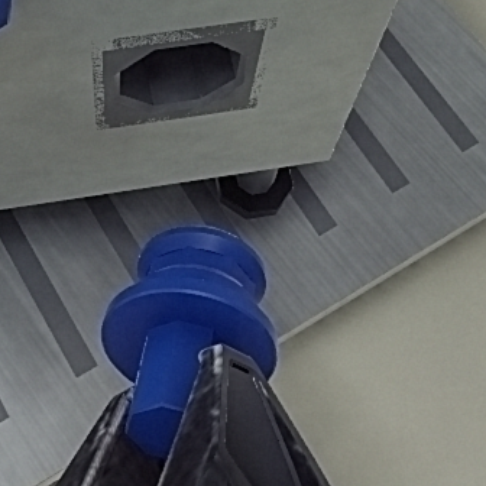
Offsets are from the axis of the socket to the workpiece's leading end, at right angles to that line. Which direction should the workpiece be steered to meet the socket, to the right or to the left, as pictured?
It should be steered to the right.
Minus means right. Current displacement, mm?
2.0 mm
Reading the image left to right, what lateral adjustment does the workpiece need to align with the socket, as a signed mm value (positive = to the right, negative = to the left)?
+2.0 mm
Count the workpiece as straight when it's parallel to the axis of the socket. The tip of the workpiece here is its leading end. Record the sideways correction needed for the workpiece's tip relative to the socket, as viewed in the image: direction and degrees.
Left, 16°
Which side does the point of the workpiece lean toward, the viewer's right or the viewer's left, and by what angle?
The viewer's right, 16°
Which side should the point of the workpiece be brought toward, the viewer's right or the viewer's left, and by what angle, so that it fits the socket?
The viewer's left, 16°
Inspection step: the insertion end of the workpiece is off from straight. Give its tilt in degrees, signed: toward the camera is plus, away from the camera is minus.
-27°
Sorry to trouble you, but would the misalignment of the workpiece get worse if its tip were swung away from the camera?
Yes
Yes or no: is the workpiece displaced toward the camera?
Yes
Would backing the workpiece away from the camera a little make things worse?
No
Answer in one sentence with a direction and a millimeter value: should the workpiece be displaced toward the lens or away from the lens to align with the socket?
It should be displaced 0.7 mm away from the lens.
